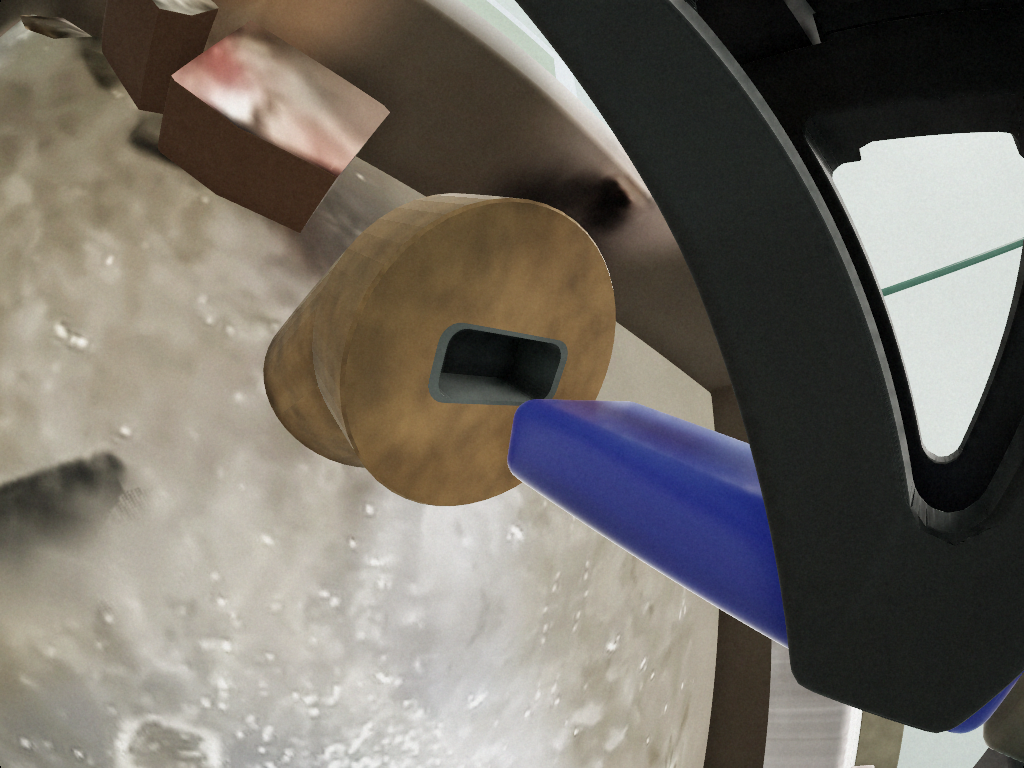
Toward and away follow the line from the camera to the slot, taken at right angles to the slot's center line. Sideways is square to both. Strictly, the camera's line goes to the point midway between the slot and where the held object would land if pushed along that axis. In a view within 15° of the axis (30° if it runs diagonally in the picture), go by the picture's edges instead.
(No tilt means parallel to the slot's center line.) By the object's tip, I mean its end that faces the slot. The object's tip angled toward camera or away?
away

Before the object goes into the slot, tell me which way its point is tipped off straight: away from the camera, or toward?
Away

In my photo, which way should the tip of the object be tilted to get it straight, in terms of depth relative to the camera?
Toward the camera

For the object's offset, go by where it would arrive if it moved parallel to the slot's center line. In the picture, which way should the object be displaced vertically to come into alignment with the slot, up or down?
Up

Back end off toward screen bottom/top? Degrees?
Toward screen top, 5.9°

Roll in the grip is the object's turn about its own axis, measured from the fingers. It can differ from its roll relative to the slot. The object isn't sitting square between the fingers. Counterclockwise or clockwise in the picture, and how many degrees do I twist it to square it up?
Counterclockwise, 1.7°

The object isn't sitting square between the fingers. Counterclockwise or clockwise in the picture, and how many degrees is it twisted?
Clockwise, 1.7°

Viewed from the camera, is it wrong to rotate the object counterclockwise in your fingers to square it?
No

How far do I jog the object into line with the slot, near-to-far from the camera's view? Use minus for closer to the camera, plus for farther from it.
-1.4 mm

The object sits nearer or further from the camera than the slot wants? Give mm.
Further, 1.4 mm.

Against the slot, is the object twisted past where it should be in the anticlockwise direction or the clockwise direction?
anticlockwise
